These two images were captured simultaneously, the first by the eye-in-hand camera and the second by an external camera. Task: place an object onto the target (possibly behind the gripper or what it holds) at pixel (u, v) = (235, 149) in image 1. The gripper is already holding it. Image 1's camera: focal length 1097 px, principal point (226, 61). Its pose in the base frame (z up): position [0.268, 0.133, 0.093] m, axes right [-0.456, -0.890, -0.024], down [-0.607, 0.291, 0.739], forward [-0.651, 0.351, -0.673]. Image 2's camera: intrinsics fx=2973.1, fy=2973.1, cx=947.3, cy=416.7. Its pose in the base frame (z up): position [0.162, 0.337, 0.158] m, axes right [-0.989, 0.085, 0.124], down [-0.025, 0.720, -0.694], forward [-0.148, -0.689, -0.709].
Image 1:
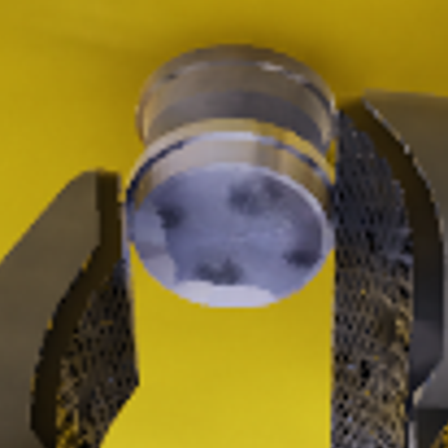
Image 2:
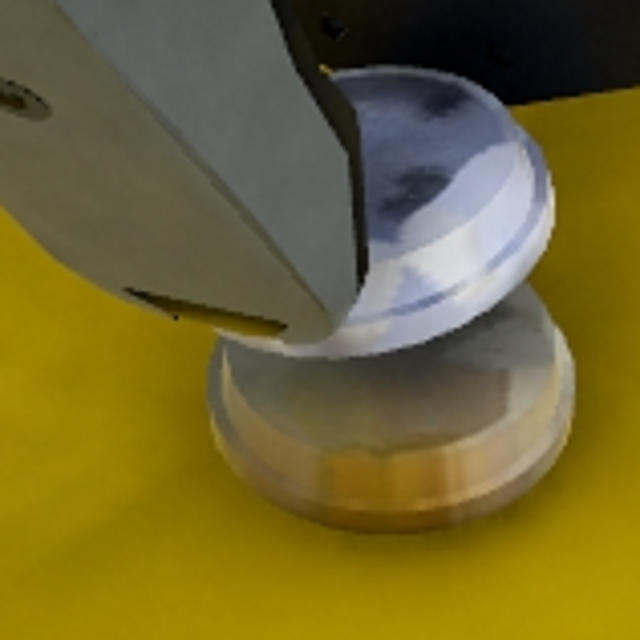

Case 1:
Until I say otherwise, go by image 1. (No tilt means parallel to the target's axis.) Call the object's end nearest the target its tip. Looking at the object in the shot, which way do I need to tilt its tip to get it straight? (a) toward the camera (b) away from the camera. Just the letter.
a
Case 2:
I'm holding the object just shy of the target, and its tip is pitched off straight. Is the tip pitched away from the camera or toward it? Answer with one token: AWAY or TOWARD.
AWAY
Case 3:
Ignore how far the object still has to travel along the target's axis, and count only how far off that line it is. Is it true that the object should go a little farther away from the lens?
Yes
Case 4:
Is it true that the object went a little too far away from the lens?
No
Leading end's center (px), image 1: (233, 200)
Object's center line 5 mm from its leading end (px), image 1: (231, 229)
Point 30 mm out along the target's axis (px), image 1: (230, 370)
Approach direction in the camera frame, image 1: [0.02, -0.74, 0.67]
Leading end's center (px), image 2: (369, 240)
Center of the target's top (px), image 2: (392, 341)
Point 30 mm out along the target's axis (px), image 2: (388, 6)
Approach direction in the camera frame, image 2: [-0.12, 0.69, 0.71]
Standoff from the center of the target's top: 9.0 mm
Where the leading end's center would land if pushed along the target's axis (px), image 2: (370, 334)
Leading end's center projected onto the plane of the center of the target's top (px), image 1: (234, 141)
